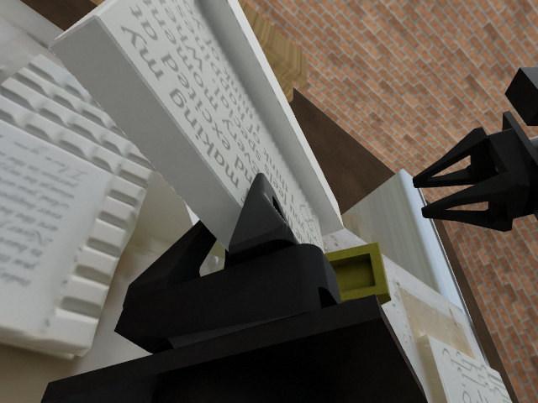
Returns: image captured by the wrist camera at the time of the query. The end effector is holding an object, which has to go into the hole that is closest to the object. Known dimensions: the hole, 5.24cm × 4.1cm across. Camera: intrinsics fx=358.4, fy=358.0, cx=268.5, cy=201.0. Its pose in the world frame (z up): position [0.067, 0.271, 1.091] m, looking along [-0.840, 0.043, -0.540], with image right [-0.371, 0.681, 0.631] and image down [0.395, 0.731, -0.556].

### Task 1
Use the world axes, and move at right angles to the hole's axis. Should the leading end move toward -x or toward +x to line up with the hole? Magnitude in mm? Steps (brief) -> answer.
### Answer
Move to the right ≈ 2.9 mm, along [-0.44, 0.21, 0.87]
Move further from the camera ≈ 1.7 mm, along [-0.75, -0.61, -0.23]
x: 2.9 × -0.44 + 1.7 × -0.75 = -2.6 mm
Answer: -x, 2.6 mm
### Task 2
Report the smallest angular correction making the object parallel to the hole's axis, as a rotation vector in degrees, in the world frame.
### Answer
[-2, 1, 5]
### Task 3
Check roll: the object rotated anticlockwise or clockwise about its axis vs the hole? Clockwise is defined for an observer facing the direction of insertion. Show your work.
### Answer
Across its leading end, its midline runs from [293, 232] to [340, 215]
Matched to the hole, that would run from [293, 230] to [341, 217]
So it's rolled about 6° anticlockwise
Answer: Anticlockwise
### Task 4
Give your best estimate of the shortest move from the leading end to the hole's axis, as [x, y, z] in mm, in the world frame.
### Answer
[-2.5, -0.4, 2.1]
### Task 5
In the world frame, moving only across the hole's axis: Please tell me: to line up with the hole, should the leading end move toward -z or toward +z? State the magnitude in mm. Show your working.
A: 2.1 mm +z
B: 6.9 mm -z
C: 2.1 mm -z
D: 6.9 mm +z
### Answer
Move to the right ≈ 2.9 mm, along [-0.44, 0.21, 0.87]
Move further from the camera ≈ 1.7 mm, along [-0.75, -0.61, -0.23]
z: 2.9 × 0.87 + 1.7 × -0.23 = 2.1 mm
Answer: A
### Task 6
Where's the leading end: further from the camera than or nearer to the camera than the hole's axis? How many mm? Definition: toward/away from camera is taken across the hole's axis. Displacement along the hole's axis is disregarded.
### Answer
Nearer, 1.7 mm
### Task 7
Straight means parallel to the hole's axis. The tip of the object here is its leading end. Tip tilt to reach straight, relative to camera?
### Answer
5° away from the camera.
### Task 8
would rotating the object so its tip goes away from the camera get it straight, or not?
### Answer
yes
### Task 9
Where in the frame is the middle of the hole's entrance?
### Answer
[349, 273]
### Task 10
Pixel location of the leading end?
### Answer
[316, 224]
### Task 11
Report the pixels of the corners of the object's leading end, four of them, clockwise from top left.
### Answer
[292, 219], [337, 202], [344, 229], [295, 246]
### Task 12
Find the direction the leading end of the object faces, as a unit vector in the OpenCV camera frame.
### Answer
[0.44, 0.66, 0.60]
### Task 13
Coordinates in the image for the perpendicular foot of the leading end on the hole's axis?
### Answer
[319, 221]
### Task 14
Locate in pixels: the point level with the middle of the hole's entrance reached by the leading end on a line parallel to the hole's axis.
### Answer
[347, 275]
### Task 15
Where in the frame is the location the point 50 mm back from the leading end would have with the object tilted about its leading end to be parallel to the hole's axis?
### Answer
[296, 190]
